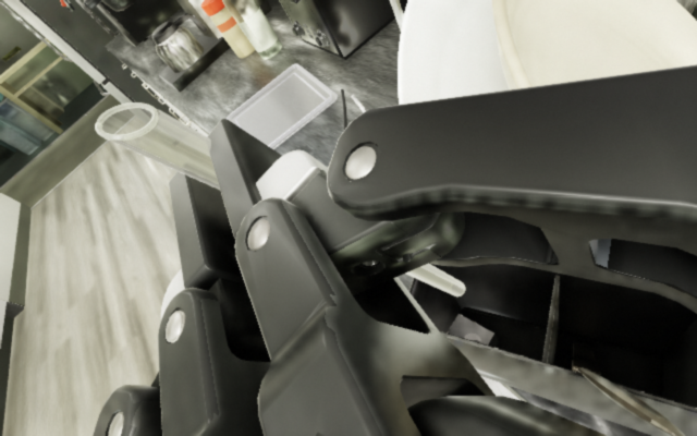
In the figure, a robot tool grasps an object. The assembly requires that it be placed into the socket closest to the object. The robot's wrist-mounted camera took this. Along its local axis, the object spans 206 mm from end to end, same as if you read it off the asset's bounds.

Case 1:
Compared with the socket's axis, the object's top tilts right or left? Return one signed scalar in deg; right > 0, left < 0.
-13
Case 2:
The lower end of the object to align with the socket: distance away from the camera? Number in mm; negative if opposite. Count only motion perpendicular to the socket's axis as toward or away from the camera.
-3
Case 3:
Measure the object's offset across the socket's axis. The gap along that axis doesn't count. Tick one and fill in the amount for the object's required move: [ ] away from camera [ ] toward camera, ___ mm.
Toward camera, 3 mm
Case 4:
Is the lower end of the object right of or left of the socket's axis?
right
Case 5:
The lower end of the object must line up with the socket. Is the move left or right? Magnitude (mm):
left, 10 mm
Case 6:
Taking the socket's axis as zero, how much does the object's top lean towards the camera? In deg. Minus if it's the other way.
8
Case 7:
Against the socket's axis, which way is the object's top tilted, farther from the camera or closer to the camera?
closer
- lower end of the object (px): [457, 288]
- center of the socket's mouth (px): [471, 341]
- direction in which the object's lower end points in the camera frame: [0.57, 0.32, 0.76]
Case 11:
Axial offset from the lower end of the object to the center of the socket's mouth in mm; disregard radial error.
Unclear from this far: roughly 83 to 116 mm. A closer look would help.
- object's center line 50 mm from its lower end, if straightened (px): [438, 252]
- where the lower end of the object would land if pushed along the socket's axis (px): [480, 333]
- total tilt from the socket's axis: 15°
